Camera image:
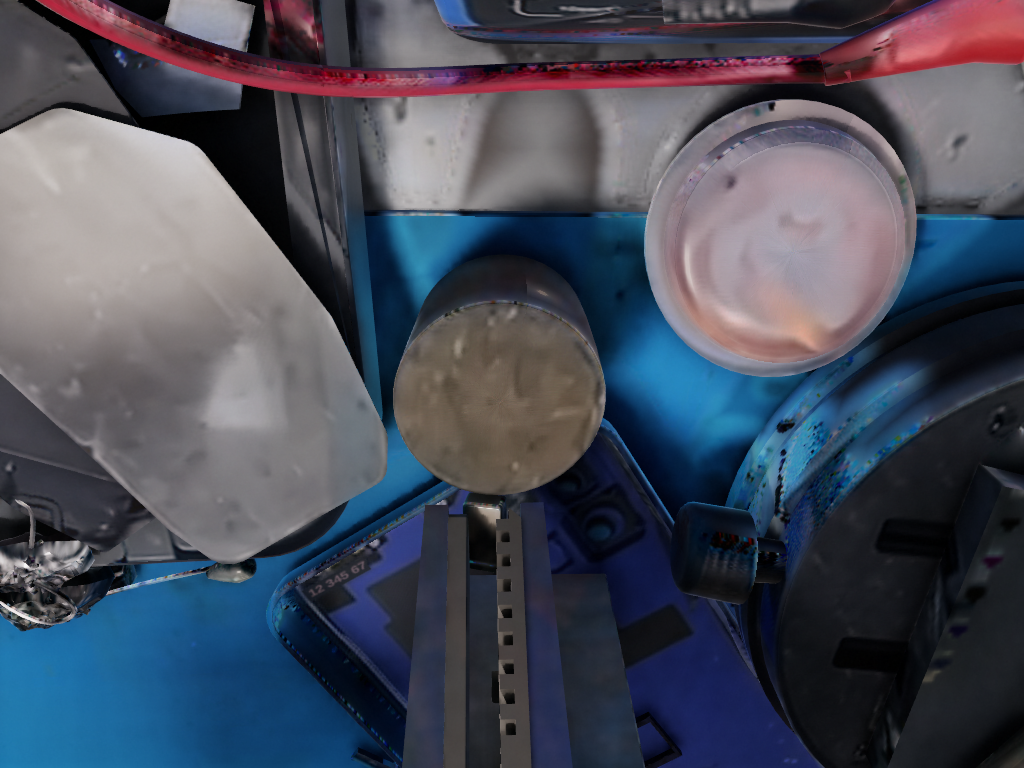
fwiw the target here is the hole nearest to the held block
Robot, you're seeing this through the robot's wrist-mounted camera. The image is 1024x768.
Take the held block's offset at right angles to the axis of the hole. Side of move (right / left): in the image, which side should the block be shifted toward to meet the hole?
Right
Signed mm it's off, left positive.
6 mm
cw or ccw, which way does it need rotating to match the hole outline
ccw
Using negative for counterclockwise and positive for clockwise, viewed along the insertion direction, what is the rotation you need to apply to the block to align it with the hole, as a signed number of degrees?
-13°
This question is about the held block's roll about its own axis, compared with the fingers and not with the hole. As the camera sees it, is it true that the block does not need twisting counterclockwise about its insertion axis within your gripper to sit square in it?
No
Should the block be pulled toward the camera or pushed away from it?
pulled
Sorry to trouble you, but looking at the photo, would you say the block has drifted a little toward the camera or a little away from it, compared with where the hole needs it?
away
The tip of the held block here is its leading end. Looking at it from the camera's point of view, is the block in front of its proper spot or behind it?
behind
